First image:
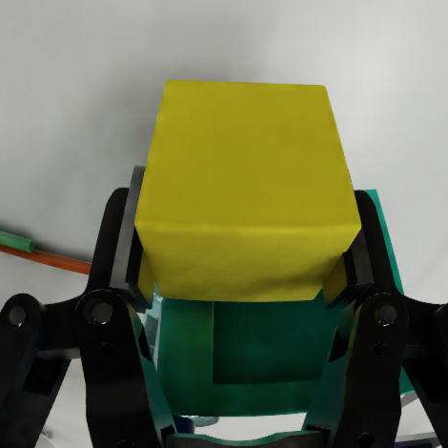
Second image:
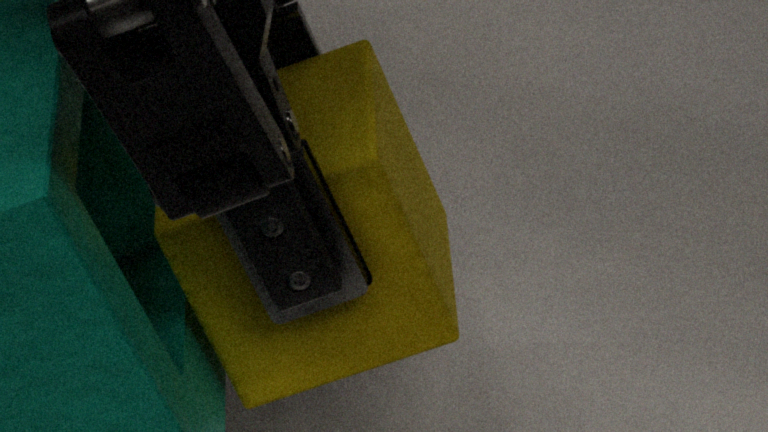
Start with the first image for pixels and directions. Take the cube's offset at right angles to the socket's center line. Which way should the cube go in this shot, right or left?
It should go right.
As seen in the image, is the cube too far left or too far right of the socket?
Too far left
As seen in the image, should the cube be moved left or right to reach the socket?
Right
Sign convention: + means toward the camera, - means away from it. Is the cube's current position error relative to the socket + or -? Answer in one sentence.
The error is -.
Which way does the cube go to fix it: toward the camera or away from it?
Toward the camera, 19.8 mm.
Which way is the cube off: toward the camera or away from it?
Away from the camera, 19.8 mm.
